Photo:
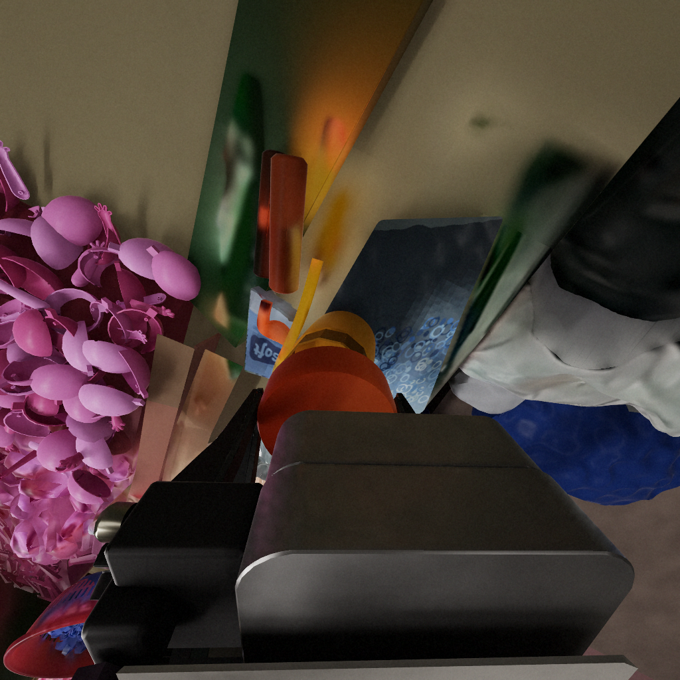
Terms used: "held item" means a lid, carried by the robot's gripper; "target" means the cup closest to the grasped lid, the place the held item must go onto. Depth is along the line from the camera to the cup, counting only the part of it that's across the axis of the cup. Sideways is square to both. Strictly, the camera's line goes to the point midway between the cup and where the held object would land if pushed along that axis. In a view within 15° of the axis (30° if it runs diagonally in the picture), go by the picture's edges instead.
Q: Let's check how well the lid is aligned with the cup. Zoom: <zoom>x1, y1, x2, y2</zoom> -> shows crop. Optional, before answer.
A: <zoom>250, 290, 460, 500</zoom>
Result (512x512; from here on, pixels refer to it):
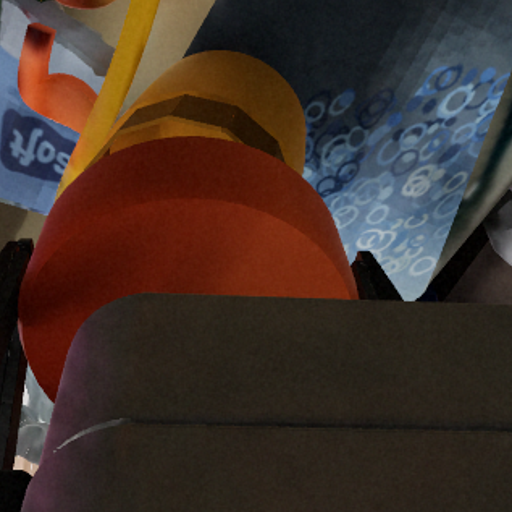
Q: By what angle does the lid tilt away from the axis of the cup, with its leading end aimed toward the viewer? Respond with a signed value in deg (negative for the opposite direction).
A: 1
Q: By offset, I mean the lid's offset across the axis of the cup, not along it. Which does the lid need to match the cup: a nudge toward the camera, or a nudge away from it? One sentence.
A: It needs a nudge away from the camera.
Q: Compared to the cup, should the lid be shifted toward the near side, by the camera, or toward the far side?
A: Toward the far side, 11 mm.
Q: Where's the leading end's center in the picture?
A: [190, 270]
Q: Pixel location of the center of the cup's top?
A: [181, 218]
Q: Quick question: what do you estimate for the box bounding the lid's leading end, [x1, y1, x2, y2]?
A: [37, 133, 340, 383]
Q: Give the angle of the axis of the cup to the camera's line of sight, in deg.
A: 30°
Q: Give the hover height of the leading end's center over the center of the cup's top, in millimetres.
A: 39 mm
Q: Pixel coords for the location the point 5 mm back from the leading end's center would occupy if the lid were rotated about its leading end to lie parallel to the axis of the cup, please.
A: [186, 282]
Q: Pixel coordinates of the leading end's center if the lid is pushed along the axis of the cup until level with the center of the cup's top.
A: [218, 198]
